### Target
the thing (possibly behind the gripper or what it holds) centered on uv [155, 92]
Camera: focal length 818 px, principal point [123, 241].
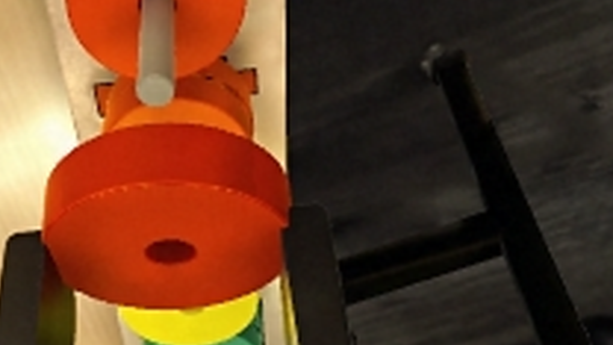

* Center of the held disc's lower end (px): [166, 197]
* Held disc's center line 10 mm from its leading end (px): [167, 254]
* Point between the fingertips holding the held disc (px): [170, 242]
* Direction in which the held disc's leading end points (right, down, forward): [0.02, -0.86, 0.51]
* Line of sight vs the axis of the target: 34°
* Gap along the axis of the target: 0.028 m
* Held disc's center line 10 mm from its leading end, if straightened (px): [165, 244]
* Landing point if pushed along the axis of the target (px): [167, 92]

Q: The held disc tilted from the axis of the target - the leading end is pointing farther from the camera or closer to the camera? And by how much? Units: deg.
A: Closer, 15°

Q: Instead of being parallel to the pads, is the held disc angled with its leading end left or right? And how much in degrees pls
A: 0°

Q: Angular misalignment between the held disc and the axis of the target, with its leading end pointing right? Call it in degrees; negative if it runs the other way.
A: -1

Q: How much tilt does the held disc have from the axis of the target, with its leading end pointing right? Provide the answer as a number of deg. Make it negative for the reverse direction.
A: -1
